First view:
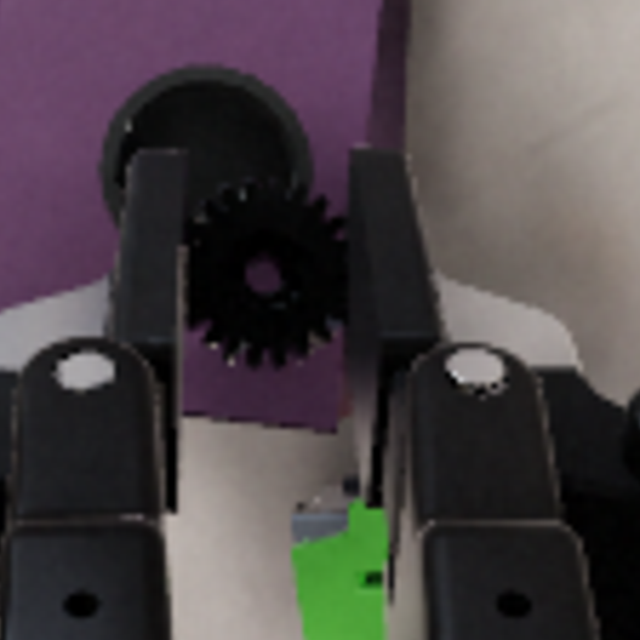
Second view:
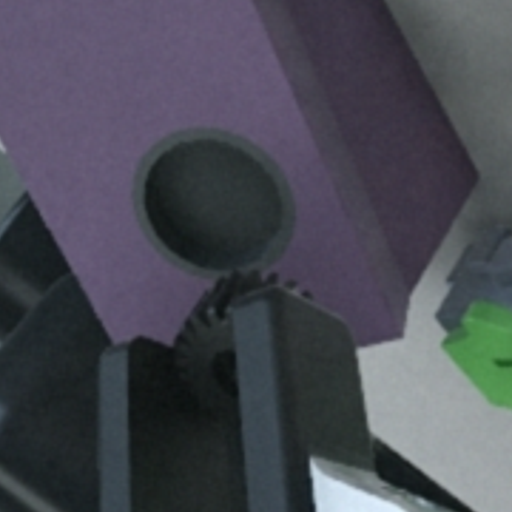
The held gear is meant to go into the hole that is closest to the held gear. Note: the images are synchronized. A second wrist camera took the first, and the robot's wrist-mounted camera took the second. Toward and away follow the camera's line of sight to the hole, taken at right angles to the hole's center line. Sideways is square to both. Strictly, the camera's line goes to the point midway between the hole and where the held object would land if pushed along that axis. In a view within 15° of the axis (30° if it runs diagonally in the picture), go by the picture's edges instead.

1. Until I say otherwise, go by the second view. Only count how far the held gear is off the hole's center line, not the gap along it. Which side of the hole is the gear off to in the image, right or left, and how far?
Right, 16.8 mm

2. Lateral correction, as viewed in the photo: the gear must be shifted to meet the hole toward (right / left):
Left

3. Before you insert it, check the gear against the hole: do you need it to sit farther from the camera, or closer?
Closer

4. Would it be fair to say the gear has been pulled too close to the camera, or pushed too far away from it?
pushed

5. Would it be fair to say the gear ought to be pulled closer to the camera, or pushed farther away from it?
pulled
